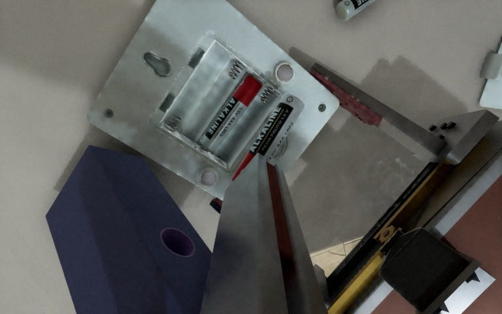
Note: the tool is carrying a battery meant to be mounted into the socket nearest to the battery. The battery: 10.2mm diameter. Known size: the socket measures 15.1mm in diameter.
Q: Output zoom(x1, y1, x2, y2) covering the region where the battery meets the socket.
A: zoom(140, 104, 350, 314)
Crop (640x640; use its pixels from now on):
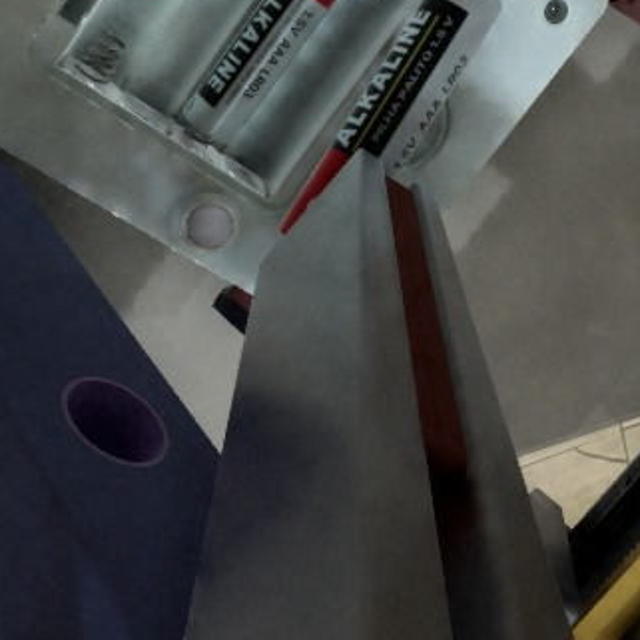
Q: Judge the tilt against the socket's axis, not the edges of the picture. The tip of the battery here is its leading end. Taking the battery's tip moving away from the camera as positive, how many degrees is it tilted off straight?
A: -13°
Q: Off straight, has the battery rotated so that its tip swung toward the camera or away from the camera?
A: Toward the camera
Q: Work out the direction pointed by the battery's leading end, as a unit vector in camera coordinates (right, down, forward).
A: [-0.53, 0.84, -0.08]
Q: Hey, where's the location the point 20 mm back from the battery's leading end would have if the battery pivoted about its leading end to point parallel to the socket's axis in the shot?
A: (391, 139)
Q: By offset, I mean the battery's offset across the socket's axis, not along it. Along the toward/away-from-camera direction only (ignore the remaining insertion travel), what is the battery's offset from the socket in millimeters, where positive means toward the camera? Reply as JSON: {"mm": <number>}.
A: {"mm": -4}
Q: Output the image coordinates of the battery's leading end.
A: (303, 257)
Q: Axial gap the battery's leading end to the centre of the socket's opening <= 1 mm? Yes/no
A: no
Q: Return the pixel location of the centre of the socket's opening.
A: (117, 419)
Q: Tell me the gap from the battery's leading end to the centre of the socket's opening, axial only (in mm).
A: 33
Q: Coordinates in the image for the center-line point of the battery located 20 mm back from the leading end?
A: (381, 133)
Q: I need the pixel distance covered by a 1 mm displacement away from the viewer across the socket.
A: 4.2
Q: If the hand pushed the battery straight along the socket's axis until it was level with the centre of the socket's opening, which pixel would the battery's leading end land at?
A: (169, 437)
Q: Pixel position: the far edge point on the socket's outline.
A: (136, 396)
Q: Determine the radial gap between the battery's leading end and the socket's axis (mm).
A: 8
